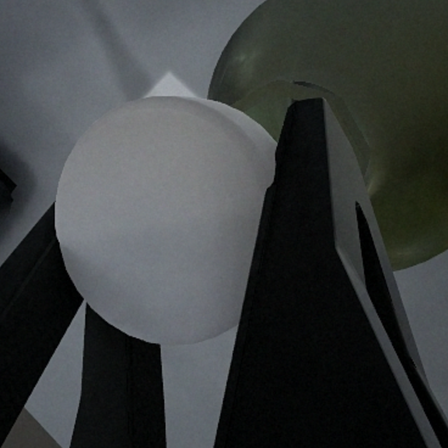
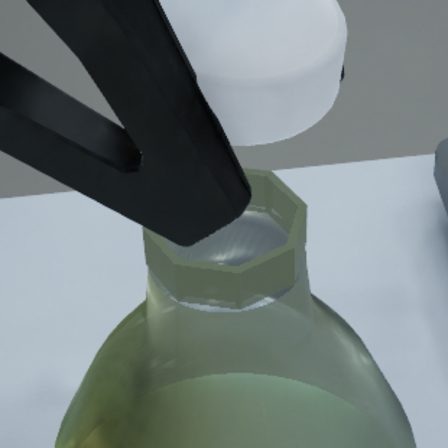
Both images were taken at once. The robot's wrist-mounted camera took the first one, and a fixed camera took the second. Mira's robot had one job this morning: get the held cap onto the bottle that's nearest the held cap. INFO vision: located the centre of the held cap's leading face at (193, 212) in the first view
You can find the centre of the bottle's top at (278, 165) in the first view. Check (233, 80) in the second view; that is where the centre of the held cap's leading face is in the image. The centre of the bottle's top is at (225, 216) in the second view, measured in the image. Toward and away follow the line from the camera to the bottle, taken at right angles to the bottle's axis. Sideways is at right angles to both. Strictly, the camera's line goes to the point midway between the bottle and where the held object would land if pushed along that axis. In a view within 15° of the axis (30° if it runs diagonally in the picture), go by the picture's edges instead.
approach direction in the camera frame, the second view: [0.06, 0.68, 0.73]
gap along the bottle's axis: 20.2 mm
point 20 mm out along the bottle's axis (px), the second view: (220, 112)
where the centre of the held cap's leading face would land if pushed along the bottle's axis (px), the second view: (236, 185)
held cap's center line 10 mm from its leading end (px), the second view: (237, 25)
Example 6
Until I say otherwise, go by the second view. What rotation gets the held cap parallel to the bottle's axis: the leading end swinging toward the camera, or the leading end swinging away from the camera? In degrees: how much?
toward, 3°
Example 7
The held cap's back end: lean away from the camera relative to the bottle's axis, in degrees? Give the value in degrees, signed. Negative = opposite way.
-3
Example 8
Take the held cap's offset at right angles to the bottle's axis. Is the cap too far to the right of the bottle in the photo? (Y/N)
Y
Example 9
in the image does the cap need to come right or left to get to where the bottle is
left
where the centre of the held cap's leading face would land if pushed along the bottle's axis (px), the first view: (238, 187)
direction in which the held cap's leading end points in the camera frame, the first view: [0.42, -0.05, 0.91]
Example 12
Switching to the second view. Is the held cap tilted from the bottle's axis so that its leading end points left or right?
left
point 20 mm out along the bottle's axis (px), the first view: (240, 188)
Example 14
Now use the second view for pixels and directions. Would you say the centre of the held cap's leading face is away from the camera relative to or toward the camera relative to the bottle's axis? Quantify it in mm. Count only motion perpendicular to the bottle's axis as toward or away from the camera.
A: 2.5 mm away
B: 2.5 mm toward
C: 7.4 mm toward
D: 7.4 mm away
D
